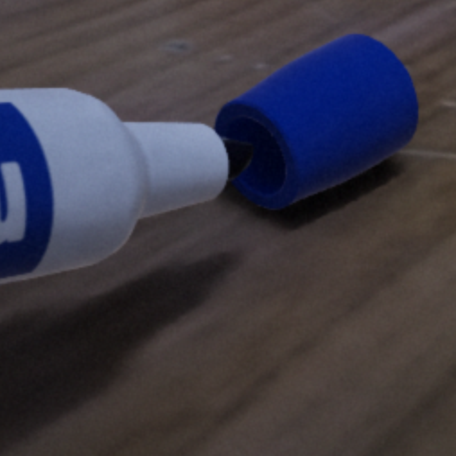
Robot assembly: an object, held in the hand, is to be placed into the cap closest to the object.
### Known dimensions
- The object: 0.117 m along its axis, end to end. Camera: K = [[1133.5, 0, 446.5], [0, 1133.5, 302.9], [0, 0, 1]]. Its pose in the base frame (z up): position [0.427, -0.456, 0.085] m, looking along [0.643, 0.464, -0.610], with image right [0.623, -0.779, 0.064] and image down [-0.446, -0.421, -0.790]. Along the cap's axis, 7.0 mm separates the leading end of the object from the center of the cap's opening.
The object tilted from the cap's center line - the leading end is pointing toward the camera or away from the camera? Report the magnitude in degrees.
11.4 degrees away
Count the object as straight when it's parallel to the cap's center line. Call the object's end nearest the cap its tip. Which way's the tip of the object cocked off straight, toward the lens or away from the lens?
Away
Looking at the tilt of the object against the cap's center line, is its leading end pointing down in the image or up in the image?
down
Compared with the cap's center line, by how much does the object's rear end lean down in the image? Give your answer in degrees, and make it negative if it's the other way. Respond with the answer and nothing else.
-14.2
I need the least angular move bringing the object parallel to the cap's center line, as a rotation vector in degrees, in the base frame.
[1, -18, 1]
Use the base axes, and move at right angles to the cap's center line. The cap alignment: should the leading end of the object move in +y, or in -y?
+y
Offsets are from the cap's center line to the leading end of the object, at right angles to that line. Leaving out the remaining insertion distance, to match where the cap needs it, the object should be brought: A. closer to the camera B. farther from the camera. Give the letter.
B
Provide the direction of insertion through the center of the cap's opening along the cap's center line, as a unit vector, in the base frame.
[1.00, 0.04, 0.00]
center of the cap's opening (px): [254, 156]
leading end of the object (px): [250, 159]
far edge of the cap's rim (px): [232, 168]
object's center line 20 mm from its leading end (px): [121, 176]
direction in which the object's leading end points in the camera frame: [0.55, -0.19, 0.81]
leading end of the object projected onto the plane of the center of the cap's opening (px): [290, 138]
